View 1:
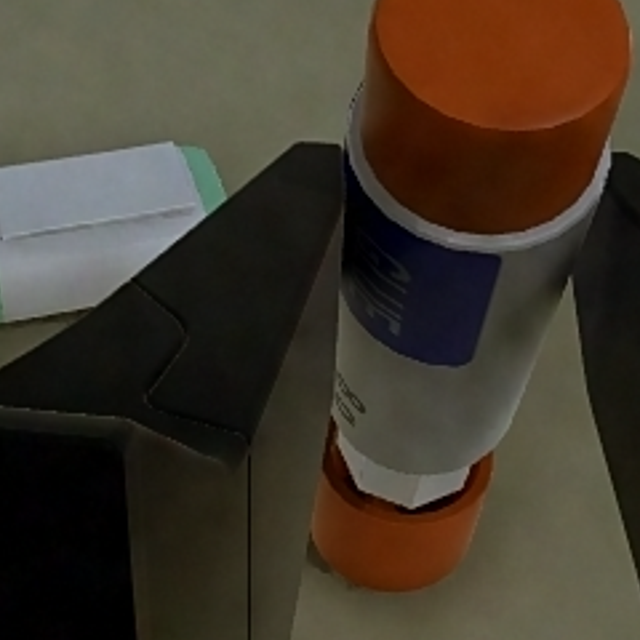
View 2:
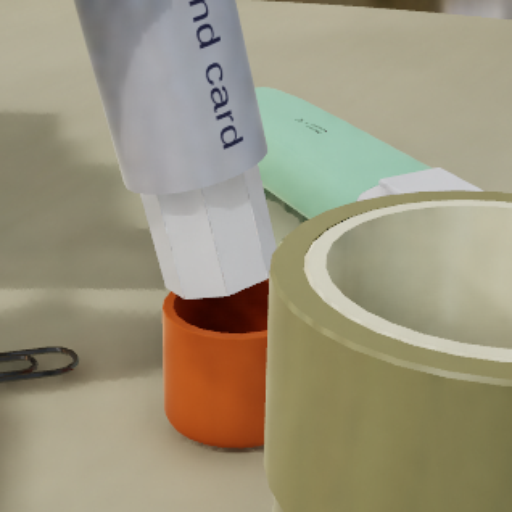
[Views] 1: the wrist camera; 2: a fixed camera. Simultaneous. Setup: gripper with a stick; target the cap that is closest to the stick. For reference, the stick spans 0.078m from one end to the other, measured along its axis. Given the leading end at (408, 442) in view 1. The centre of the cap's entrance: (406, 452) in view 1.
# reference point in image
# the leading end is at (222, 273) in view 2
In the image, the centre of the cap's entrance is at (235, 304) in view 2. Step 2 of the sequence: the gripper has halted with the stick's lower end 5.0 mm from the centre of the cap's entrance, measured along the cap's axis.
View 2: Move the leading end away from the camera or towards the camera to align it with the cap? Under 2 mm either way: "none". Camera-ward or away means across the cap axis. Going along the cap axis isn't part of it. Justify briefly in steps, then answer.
View 2: leading end at (222, 273), cap at (235, 304)
View 1: leading end at (408, 442), cap at (406, 452)
Let g be the gap along the axis, d the offset away from view 2's camera, and s the offset to the right in view 2
s ≈ -1.9 mm
In view 2 it looks 4.6 mm out along the axis: 0.9 g + 0.44 d = 4.6
In view 1 it looks 0.0 mm across the axis (right is positive): -0.99 d - 0.12 s = 0.0
Solving: g = 5.0 mm, d = 0.2 mm
Final answer: none
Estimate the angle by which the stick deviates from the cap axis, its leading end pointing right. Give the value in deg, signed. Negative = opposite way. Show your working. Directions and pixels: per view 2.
Leading end at (222, 273)
30 mm back along its center line: (172, 72)
If it were straight, that would be at (223, 67)
The difference has a component of 51.6 px left
At about 7.48 px/mm, that's 51.6 / 7.48 = 6.9 mm
Its rear end leans asin(6.9 / 30) = 13° that way, so its leading end points right
Final answer: 13
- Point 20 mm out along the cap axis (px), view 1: (427, 353)
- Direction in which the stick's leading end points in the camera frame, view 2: [0.24, 0.87, 0.44]
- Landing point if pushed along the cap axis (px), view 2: (221, 303)
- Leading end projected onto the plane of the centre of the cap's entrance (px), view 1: (404, 464)
